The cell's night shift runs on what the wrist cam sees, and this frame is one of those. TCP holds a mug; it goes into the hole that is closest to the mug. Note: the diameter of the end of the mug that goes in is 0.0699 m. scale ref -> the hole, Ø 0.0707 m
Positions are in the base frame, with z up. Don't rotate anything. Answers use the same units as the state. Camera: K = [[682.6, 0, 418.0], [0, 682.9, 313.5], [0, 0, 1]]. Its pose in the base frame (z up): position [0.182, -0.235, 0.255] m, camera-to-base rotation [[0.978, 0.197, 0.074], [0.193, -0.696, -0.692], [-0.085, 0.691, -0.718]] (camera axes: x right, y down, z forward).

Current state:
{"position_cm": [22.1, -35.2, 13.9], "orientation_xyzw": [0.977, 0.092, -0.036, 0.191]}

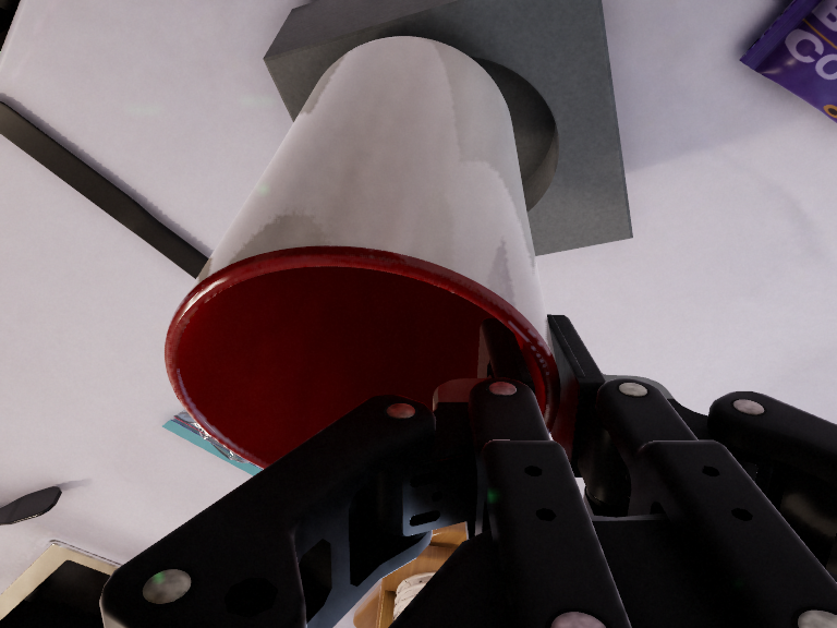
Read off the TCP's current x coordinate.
22.1 cm
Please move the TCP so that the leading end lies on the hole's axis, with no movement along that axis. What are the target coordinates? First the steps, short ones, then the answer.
Now at [22.1, -35.2, 13.9]
Move by [1.7, -1.0, 0.0]
x: 22.1 + 1.7 = 23.8
y: -35.2 - 1.0 = -36.2
z: 13.9 + 0.0 = 13.9
Answer: [23.8, -36.2, 13.9]
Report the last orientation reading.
[0.977, 0.092, -0.036, 0.191]
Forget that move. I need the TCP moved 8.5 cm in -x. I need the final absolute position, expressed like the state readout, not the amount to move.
[13.6, -35.2, 13.9]
